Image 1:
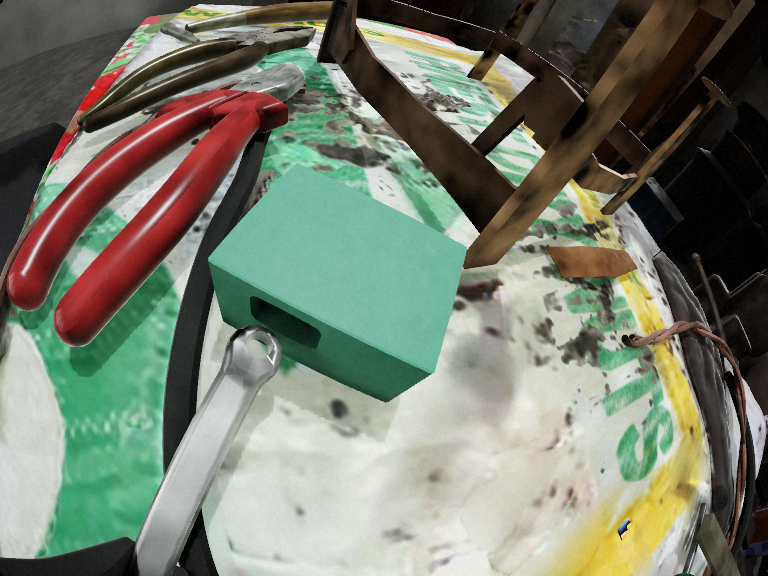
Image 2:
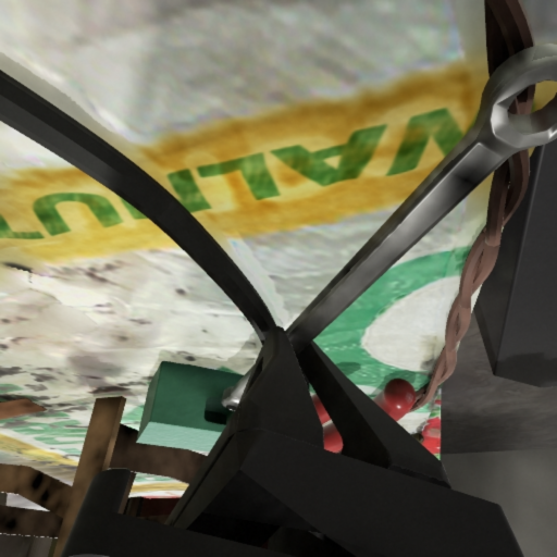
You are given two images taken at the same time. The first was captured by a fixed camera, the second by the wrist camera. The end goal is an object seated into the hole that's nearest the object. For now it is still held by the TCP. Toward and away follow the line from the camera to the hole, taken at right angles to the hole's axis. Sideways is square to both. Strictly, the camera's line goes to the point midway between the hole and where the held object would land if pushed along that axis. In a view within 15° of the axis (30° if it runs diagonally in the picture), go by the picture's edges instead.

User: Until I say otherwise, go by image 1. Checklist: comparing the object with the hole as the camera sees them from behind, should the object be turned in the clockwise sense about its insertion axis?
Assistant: No
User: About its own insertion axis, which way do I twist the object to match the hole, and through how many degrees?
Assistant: Counterclockwise, through 10 degrees.
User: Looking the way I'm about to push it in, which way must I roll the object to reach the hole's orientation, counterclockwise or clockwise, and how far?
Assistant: Counterclockwise, 10°.
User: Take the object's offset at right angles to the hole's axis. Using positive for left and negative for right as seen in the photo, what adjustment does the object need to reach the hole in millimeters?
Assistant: -3 mm
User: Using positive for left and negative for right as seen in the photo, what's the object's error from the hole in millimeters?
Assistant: +3 mm
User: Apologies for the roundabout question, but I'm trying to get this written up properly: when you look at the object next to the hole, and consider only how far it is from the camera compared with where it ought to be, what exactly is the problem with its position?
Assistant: It's too far from the camera
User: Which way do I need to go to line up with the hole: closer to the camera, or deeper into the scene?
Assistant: Closer to the camera.
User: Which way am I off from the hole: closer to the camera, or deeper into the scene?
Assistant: Deeper into the scene.
